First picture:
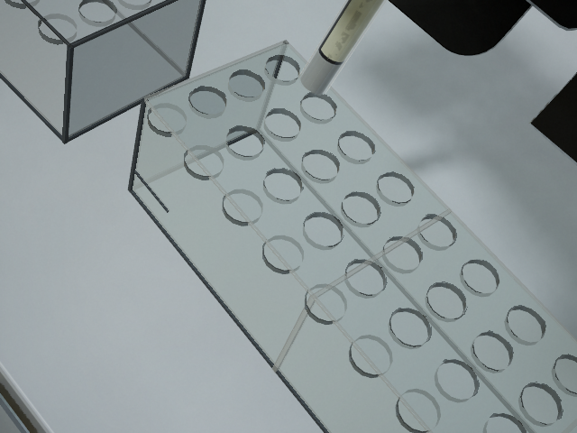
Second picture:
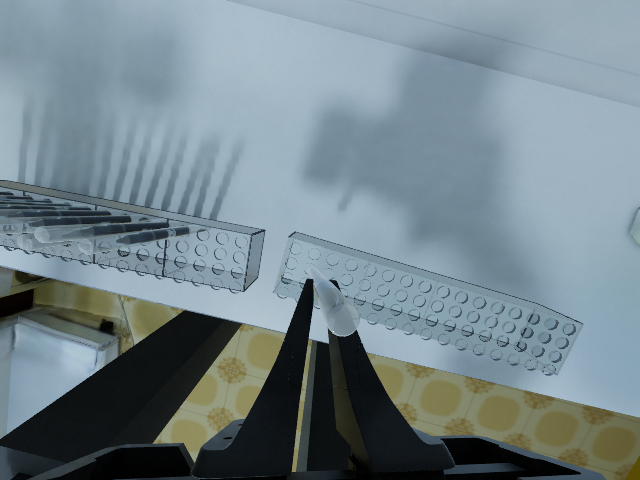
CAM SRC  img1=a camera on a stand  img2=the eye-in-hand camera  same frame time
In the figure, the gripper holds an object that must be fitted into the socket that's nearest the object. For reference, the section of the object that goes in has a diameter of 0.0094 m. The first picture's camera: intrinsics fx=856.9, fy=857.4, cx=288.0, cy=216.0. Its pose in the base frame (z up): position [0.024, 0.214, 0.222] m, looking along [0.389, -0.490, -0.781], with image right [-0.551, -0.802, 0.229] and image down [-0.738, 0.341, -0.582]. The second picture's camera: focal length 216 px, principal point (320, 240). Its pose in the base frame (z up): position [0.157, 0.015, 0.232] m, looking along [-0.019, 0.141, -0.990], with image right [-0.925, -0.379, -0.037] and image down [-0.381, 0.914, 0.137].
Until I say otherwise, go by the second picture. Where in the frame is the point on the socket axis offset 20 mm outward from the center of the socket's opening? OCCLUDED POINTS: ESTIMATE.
(307, 275)

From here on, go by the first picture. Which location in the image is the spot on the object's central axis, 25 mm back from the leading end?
(353, 20)

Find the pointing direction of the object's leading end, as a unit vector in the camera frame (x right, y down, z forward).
[-0.43, 0.60, 0.67]

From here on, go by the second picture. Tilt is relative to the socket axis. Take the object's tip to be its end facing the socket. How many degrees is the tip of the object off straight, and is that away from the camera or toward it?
12°, away from the camera

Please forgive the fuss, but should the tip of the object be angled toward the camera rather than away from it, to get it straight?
Yes

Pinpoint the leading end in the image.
(312, 272)

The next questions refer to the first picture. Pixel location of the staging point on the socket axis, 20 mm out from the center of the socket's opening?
(298, 78)

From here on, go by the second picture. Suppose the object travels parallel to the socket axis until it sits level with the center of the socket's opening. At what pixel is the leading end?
(313, 266)

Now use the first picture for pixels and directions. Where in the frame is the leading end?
(313, 83)

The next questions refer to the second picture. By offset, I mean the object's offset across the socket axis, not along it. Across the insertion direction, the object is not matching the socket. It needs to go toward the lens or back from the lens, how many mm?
Back from the lens, 4 mm.

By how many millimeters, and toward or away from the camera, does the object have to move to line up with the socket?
4 mm away from the camera.

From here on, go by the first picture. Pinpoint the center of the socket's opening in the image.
(282, 123)

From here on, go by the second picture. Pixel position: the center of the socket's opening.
(309, 269)

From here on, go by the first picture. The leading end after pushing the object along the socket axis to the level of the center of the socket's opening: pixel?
(297, 125)

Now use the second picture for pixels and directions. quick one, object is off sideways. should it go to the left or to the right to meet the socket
to the left

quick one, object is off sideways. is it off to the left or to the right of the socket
to the right

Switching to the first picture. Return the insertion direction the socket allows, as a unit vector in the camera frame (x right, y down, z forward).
[-0.23, 0.58, 0.78]

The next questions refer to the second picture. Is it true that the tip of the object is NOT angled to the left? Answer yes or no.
no

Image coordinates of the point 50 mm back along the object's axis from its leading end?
(317, 280)

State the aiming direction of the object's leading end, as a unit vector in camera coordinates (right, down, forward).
[-0.10, 0.05, 0.99]
